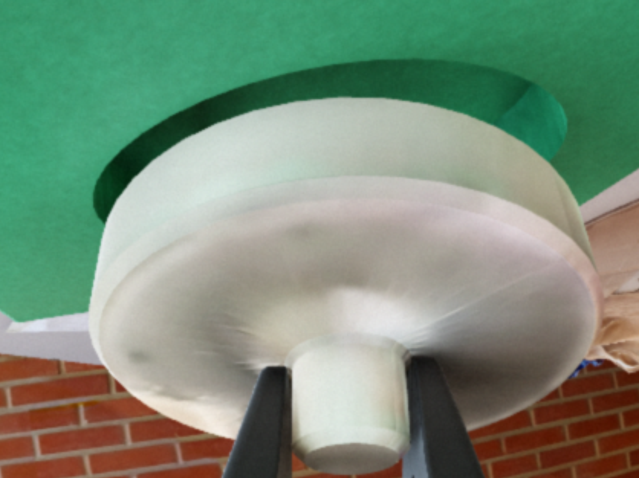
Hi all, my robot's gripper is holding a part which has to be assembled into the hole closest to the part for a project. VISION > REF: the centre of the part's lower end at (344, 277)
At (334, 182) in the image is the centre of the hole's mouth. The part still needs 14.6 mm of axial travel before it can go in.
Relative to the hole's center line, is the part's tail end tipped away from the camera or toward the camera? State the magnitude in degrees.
toward, 23°

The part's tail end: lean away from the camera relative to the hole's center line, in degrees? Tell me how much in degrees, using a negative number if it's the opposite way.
-23

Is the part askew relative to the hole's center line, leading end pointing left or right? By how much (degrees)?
right, 6°

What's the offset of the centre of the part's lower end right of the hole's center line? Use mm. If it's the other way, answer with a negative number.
-1

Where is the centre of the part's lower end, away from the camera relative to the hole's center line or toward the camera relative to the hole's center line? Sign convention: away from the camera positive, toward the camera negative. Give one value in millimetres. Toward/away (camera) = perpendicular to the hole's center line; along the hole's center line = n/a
0

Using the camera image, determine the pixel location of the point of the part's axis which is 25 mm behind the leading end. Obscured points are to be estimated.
(350, 441)

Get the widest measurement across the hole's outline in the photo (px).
480 px

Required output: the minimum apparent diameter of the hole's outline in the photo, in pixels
175 px

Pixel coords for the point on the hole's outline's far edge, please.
(344, 242)

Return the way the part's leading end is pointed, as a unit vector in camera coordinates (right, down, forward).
[0.03, -0.89, 0.45]

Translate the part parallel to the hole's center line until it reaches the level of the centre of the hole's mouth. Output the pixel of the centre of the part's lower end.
(327, 183)

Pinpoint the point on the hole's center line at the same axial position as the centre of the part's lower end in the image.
(351, 276)
